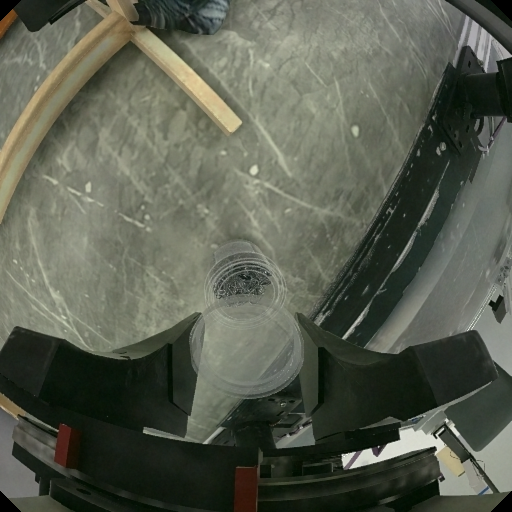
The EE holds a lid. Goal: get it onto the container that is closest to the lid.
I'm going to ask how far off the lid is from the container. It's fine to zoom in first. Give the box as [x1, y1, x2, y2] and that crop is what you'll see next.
[130, 230, 340, 440]
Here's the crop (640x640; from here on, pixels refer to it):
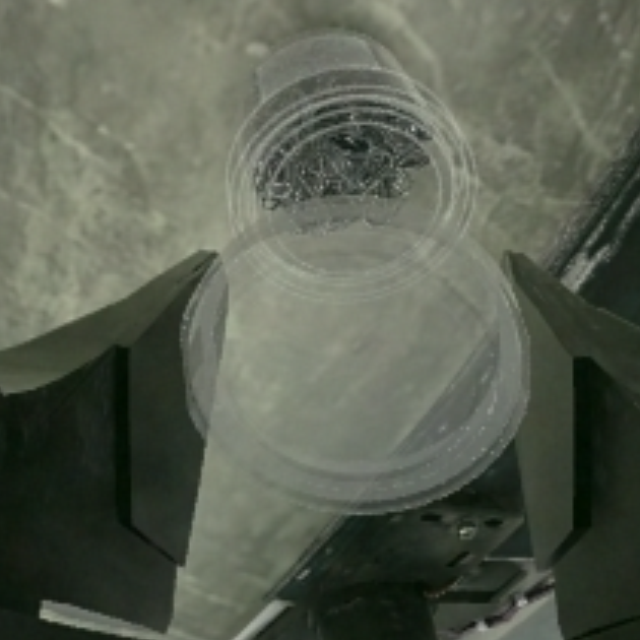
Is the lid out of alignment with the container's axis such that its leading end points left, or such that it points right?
right
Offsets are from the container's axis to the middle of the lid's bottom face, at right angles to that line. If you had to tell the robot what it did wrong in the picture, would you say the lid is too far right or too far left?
I'd say it's too far left.
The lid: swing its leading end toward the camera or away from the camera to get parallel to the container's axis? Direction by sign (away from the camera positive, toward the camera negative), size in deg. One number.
-16
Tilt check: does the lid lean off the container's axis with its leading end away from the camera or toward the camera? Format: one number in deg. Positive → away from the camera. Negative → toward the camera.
16
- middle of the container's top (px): x=356, y=204
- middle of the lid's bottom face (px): x=355, y=350
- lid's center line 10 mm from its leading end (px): x=352, y=379
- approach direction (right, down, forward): [-0.21, -0.36, 0.91]
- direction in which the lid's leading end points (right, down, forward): [0.02, -0.15, 0.99]
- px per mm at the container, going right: 4.3
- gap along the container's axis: 47.4 mm
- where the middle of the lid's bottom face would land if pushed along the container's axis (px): x=318, y=211
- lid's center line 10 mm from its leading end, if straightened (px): x=366, y=389
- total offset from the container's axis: 8.9 mm
